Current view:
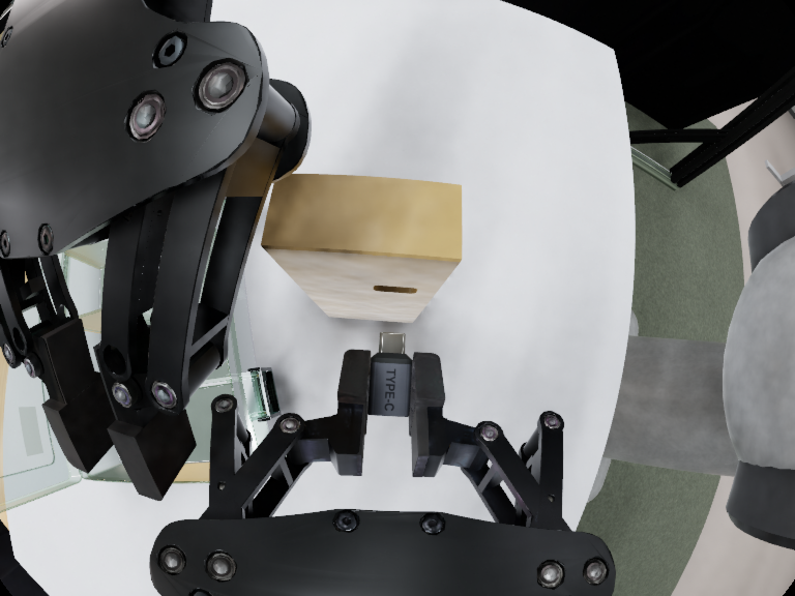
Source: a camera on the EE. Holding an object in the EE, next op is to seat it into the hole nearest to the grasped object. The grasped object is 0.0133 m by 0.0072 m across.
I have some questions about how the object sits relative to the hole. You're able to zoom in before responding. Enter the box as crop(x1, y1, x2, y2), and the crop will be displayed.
crop(290, 250, 520, 480)
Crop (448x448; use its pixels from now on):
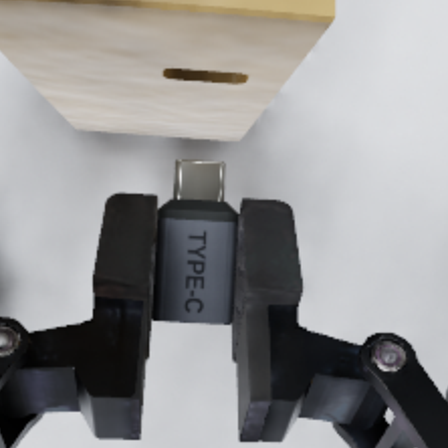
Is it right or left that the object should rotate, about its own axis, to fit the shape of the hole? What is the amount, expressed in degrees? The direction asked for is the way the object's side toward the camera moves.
0°
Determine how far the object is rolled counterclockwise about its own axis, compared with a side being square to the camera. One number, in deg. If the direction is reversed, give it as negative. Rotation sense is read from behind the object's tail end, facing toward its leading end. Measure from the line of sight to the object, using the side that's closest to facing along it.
-2
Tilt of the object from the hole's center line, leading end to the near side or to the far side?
far side
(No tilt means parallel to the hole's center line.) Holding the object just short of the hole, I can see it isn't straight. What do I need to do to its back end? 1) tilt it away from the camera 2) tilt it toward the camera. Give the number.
1
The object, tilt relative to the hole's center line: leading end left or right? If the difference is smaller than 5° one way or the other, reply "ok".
ok
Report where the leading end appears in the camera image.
[200, 161]
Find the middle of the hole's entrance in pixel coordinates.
[205, 76]
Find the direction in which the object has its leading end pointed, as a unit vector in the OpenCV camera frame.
[0.05, -0.97, 0.25]
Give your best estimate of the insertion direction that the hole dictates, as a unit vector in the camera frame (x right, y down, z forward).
[0.06, -0.98, 0.20]
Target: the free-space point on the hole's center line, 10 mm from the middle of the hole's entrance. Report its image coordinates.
[201, 134]
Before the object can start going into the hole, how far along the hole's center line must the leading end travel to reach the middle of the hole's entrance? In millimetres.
14.6 mm
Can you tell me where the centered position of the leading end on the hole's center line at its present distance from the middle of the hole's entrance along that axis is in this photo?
[199, 162]
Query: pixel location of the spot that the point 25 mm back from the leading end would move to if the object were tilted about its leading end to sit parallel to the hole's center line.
[190, 314]
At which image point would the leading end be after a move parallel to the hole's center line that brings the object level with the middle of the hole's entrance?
[206, 73]
